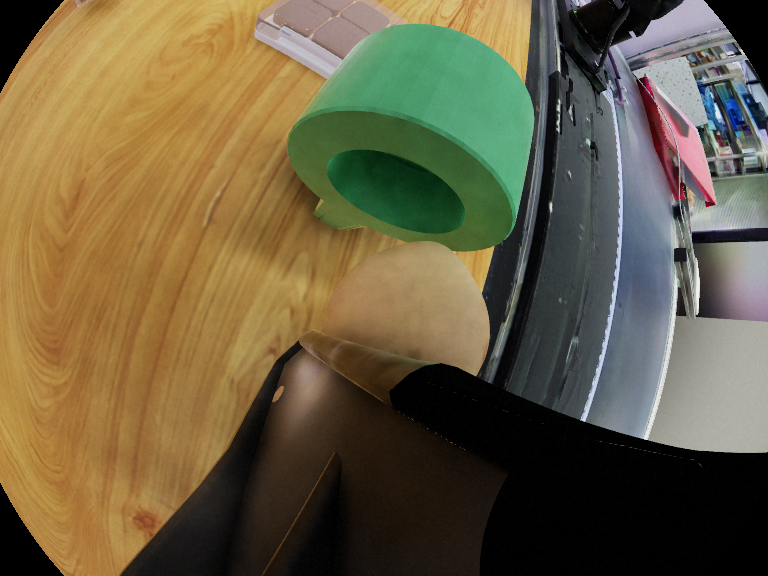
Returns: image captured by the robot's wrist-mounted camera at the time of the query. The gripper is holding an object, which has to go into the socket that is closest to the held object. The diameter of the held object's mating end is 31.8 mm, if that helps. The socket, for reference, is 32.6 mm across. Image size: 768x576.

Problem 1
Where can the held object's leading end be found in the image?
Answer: [438, 245]

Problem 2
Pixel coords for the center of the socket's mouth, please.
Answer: [393, 197]

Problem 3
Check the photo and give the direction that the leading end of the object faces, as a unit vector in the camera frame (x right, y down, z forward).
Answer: [0.37, -0.92, 0.14]

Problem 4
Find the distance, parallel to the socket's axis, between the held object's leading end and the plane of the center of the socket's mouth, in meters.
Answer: 0.0078 m

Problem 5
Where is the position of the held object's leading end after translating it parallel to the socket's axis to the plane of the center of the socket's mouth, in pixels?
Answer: [449, 213]

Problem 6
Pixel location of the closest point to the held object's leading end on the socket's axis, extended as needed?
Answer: [380, 227]

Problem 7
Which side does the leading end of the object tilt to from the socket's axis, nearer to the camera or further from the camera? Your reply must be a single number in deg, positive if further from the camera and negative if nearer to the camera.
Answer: -1.2

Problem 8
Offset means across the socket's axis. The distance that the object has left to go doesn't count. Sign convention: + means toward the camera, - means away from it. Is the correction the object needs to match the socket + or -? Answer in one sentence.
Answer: The correction is -.

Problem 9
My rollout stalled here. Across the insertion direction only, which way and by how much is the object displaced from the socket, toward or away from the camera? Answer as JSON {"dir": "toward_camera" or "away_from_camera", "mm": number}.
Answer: {"dir": "toward_camera", "mm": 2.9}

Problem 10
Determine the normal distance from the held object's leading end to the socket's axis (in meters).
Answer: 0.0129 m
